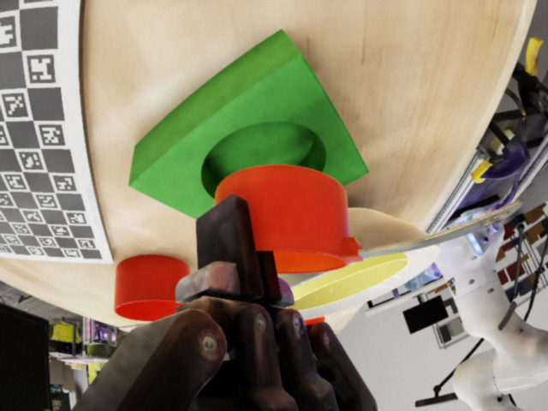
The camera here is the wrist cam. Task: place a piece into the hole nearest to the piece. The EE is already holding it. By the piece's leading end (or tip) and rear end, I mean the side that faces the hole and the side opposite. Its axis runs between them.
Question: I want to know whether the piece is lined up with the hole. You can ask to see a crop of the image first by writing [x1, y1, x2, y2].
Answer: [120, 50, 360, 290]
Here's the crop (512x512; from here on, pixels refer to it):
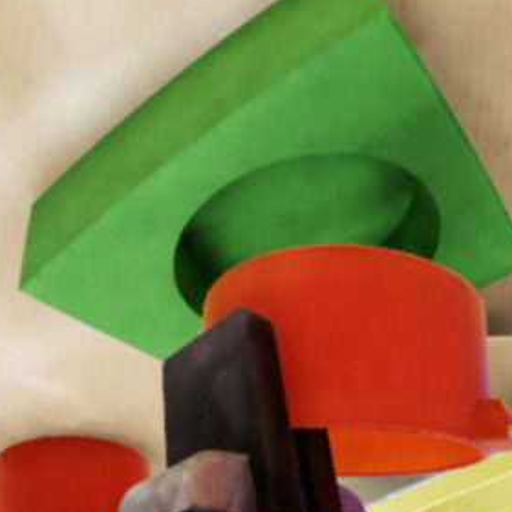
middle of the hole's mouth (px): (311, 260)
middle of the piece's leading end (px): (344, 308)
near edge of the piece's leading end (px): (319, 239)
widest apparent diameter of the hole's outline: 273 px
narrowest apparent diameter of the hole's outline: 178 px
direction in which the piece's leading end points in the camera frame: [0.03, -0.93, 0.37]
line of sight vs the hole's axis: 50°
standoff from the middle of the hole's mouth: 1.68 cm
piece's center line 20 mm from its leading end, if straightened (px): (367, 384)
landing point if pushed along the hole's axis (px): (328, 253)
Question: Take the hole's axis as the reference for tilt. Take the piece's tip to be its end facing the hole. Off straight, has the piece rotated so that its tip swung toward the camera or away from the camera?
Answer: Toward the camera
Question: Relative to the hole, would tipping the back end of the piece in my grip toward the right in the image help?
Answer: Yes
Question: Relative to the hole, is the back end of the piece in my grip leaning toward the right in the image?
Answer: No
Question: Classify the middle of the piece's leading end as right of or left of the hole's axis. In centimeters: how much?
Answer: 0.44 cm right
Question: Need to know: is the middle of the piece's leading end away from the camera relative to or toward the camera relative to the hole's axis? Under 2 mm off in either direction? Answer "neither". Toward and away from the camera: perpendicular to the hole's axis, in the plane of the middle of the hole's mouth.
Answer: neither
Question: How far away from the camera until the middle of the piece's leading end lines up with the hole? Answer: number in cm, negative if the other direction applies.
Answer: +0.08
